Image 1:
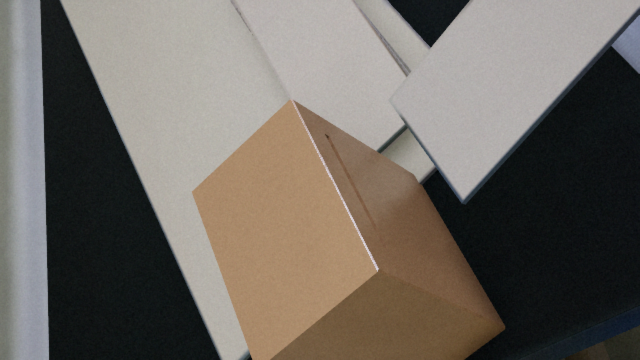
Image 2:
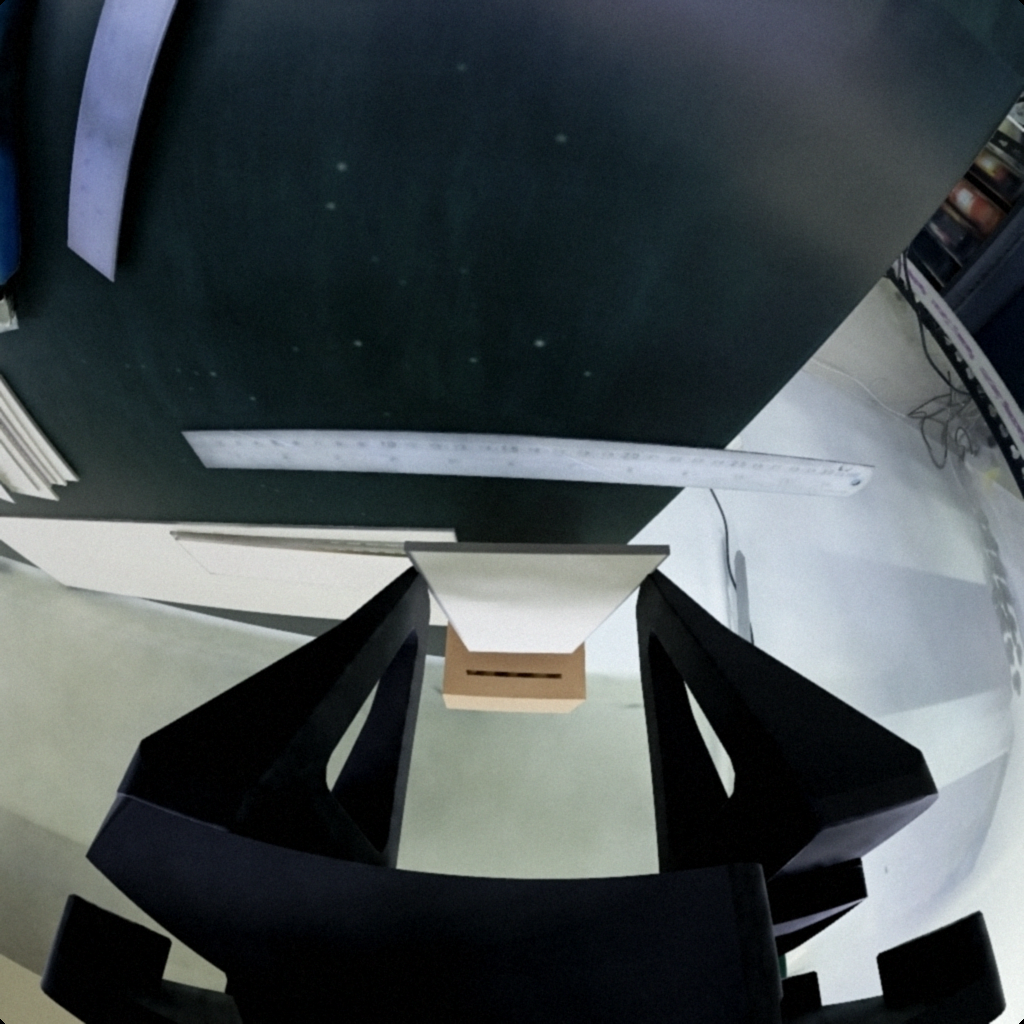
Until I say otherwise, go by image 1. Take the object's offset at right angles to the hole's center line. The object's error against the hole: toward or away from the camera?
Away

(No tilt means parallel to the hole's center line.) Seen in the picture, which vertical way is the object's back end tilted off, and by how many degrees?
Up, 8°

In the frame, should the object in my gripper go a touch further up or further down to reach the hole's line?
up

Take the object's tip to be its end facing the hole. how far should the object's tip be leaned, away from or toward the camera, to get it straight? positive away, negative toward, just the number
-4°

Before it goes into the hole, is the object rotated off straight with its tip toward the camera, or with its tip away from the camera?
It's rotated with its tip away from the camera.

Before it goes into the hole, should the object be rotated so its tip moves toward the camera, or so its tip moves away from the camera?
It should be rotated so its tip moves toward the camera.
